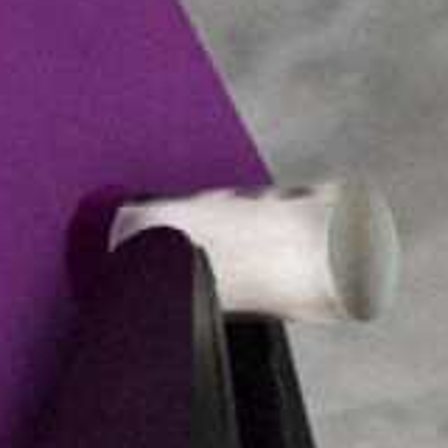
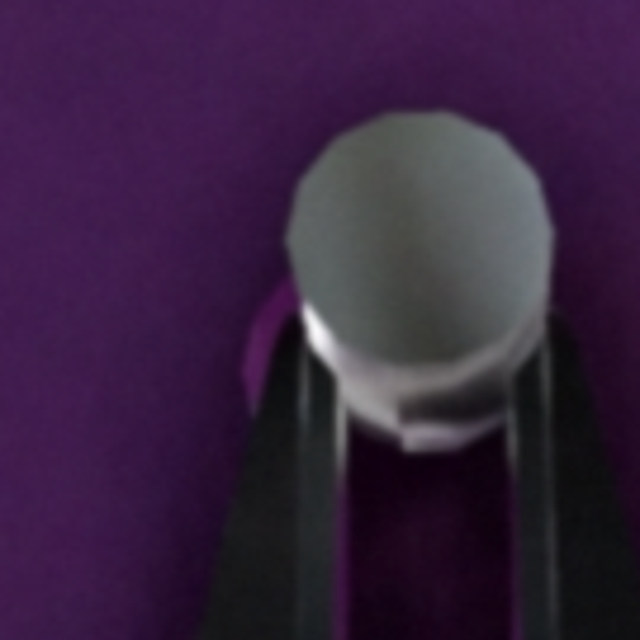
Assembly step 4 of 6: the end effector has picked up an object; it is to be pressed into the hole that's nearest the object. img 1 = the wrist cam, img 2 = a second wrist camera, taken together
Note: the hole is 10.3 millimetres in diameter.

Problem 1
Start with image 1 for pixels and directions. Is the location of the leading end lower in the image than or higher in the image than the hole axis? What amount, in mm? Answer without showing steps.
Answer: 0.0 mm

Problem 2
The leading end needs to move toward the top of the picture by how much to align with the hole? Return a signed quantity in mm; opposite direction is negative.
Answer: 0.0

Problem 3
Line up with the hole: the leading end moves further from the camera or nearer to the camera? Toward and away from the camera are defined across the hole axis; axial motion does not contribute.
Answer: nearer

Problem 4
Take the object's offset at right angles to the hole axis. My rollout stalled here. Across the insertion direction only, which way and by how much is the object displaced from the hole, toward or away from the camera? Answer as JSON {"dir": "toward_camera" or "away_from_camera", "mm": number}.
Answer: {"dir": "away_from_camera", "mm": 2.4}

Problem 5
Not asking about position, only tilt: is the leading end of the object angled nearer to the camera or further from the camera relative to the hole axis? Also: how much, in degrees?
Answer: further, 0.9°
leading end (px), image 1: (148, 255)
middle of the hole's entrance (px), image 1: (111, 255)
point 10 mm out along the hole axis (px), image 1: (226, 255)
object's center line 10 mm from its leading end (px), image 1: (264, 253)
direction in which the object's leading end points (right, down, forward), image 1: [-0.74, 0.12, 0.66]
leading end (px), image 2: (427, 338)
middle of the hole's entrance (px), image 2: (371, 368)
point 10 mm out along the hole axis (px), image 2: (367, 320)
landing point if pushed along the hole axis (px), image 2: (427, 345)
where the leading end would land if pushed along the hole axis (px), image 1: (132, 255)
